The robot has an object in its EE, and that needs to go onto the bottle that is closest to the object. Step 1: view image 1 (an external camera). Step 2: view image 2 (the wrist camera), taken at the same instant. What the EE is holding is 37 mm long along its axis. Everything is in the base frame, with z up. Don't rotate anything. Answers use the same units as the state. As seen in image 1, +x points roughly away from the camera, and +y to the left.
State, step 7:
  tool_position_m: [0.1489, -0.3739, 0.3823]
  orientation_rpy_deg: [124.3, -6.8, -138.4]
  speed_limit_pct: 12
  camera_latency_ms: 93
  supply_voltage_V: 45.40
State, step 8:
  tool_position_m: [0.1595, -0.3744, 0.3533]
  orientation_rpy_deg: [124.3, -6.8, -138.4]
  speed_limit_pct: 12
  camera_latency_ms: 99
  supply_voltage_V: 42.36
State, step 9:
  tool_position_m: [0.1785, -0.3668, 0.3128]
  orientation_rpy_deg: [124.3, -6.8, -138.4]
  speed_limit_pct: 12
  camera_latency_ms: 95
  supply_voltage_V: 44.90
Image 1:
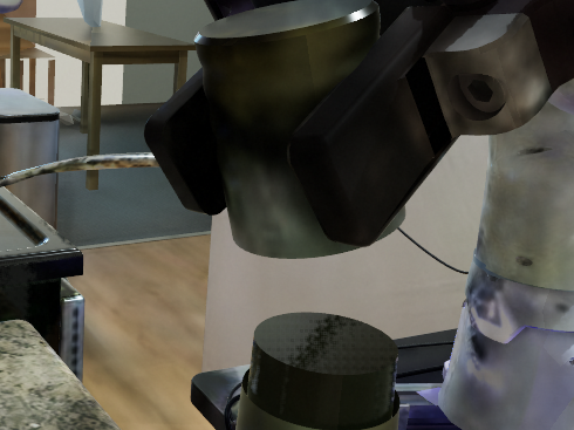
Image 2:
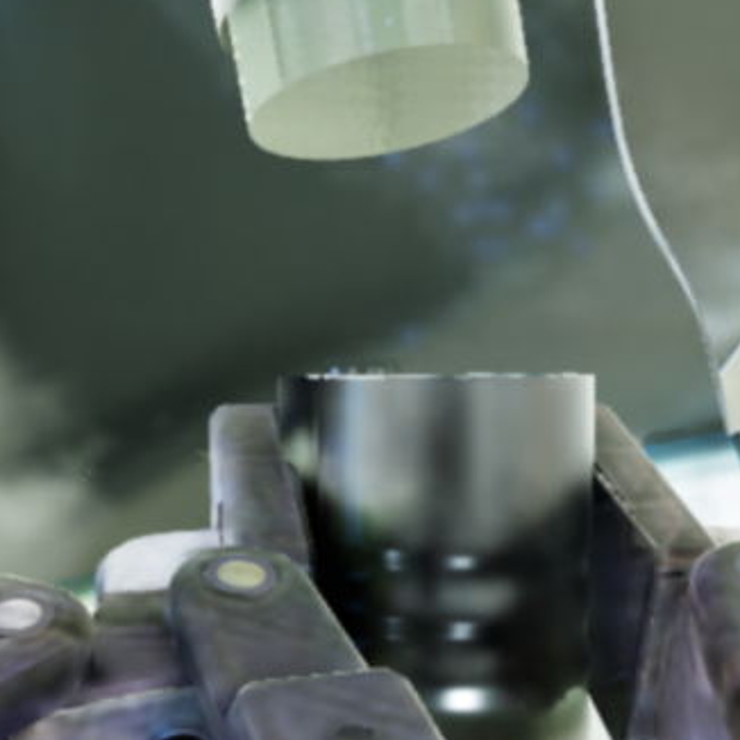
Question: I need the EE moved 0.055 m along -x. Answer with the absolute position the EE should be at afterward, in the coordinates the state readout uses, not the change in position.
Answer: [0.1235, -0.3668, 0.3128]

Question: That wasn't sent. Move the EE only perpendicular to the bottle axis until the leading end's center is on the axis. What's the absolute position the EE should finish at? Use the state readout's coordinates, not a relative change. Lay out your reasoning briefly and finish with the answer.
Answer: Now at [0.1785, -0.3668, 0.3128]
Move by [0.0064, -0.0047, 0.0000]
x: 0.1785 + 0.0064 = 0.1849
y: -0.3668 - 0.0047 = -0.3715
z: 0.3128 + 0.0000 = 0.3128
Final answer: [0.1849, -0.3715, 0.3128]
